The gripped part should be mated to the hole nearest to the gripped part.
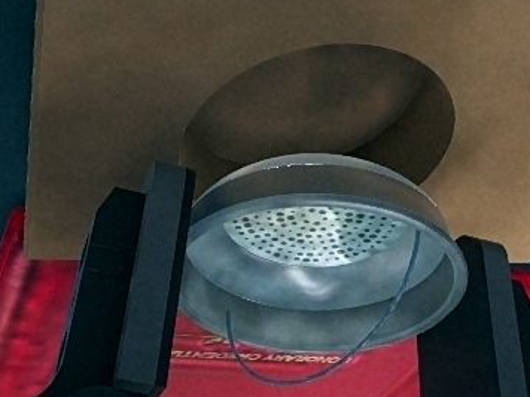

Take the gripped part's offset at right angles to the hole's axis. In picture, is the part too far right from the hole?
No
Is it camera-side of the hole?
No.
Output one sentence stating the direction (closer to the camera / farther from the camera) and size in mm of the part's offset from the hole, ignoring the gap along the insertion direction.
The part is 5 mm farther from the camera.
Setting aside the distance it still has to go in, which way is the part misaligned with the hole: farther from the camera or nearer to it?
Farther
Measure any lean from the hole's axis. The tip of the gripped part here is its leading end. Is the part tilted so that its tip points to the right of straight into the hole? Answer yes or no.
yes
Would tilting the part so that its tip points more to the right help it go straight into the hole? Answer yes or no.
no
